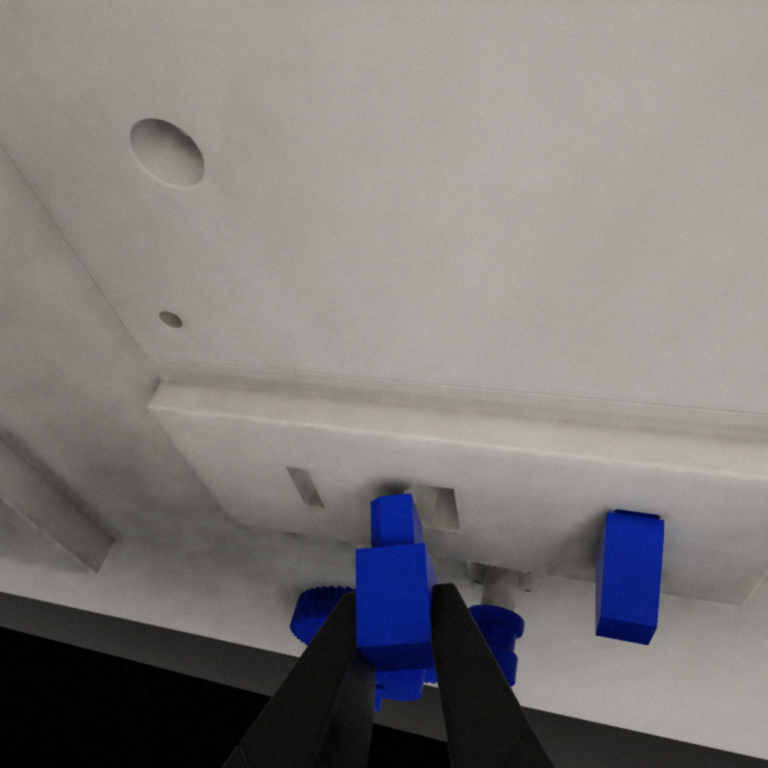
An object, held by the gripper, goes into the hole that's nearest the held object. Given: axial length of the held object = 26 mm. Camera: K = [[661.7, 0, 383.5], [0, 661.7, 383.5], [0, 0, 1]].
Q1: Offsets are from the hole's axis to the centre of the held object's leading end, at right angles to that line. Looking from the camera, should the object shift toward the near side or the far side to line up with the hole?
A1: Far side
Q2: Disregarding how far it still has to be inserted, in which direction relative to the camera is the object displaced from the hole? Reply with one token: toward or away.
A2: toward
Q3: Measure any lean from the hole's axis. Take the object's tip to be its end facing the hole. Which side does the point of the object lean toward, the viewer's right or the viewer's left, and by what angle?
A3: The viewer's left, 16°
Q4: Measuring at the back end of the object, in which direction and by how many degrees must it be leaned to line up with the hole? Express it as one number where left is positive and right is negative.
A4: +16°
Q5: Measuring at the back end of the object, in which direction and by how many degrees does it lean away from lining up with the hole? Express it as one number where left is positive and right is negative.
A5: -16°
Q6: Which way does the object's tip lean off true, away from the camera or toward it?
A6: Toward
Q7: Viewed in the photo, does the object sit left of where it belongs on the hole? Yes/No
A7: Yes
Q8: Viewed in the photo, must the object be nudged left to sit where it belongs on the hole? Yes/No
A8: No
